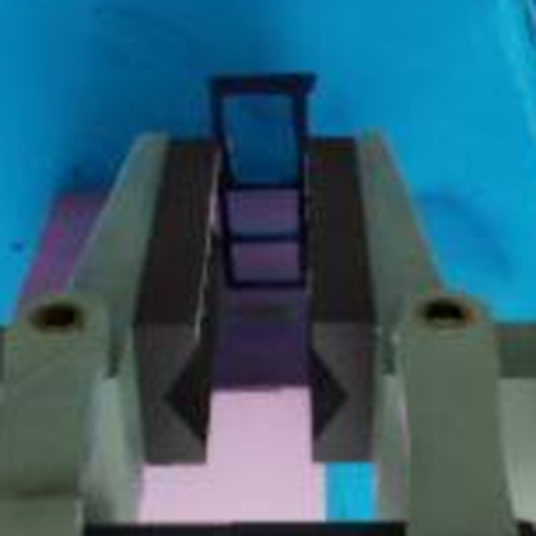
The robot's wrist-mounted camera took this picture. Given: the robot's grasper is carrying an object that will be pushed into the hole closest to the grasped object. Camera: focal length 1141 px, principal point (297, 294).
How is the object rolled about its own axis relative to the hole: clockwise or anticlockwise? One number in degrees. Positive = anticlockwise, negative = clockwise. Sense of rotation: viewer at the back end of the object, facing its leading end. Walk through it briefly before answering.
Across its leading end, its midline runs from (225, 288) to (309, 286)
Matched to the hole, that would run from (225, 289) to (309, 285)
So it's rolled about 2° clockwise
=> -2
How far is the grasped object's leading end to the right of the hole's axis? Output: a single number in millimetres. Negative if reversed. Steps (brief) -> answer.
Leading end at (267, 287), hole at (238, 312)
Gap along the axis ≈ 6.1 mm
Pushed straight in, it lands at (269, 318)
Its miss has a component of 30.1 px to the right
Scale that way ≈ 5.99 px/mm
Offset = 30.1 / 5.99 = 5.0 mm
=> 5.0
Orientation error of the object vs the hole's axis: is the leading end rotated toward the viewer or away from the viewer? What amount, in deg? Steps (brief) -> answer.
If it were straight, the object would be seen about 58° from end-on
It's seen about 54° from end-on
Its back end leans 58 - 54 = 4° toward the viewer, so its leading end points away from the viewer
=> Away, 4°
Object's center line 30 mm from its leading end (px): (256, 123)
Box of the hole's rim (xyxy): [187, 303, 289, 321]
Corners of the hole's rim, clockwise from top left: (188, 307), (289, 303), (289, 317), (187, 321)
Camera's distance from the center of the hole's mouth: 19.2 cm
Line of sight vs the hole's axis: 57°
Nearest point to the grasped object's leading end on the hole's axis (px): (236, 281)
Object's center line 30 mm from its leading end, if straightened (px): (257, 117)
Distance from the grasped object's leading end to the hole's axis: 5.6 mm
